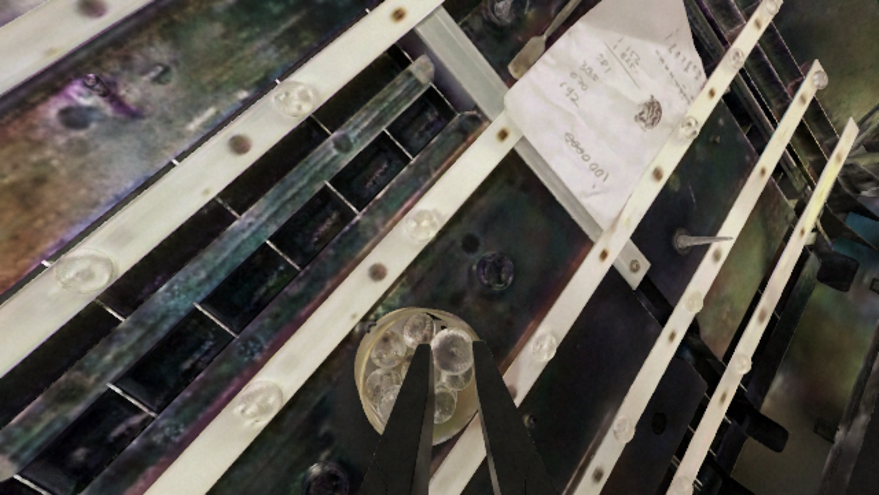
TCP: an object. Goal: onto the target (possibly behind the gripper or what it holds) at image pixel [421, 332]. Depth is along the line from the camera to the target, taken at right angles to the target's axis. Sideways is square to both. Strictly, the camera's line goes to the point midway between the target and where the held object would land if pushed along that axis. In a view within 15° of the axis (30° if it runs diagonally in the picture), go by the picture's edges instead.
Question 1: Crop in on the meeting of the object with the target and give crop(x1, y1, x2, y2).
crop(380, 300, 520, 440)
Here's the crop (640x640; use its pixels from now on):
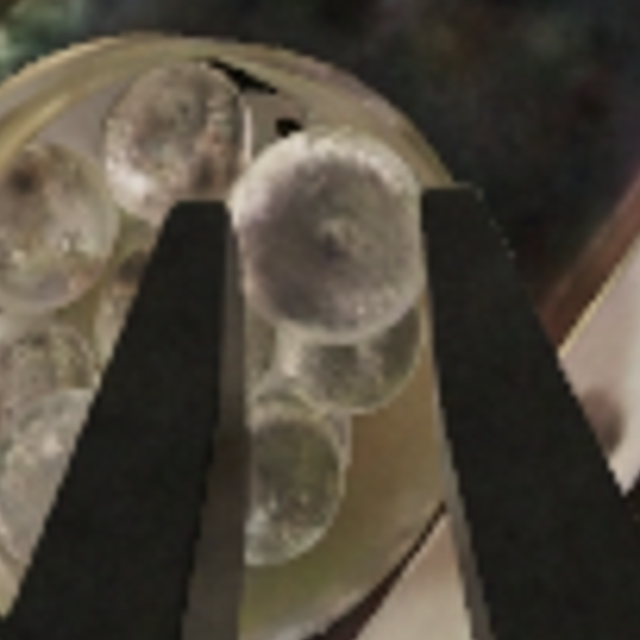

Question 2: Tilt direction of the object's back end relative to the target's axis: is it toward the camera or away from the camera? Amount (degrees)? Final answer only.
toward, 23.8 deg

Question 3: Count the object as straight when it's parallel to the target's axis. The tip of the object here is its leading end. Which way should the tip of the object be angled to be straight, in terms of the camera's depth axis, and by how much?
Toward the camera, 23.8°

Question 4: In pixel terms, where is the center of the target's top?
(188, 150)

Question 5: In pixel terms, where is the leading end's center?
(331, 233)

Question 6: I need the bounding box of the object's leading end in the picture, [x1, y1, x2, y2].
[227, 125, 436, 342]

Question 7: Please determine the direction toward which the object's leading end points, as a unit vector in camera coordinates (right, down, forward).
[0.05, 0.17, 0.98]

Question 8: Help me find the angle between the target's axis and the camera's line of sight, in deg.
20.6 deg

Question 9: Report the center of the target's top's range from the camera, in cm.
15.8 cm

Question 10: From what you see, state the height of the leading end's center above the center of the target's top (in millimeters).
35 mm

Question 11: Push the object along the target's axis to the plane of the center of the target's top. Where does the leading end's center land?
(189, 151)

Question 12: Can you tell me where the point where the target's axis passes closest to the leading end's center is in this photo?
(329, 232)
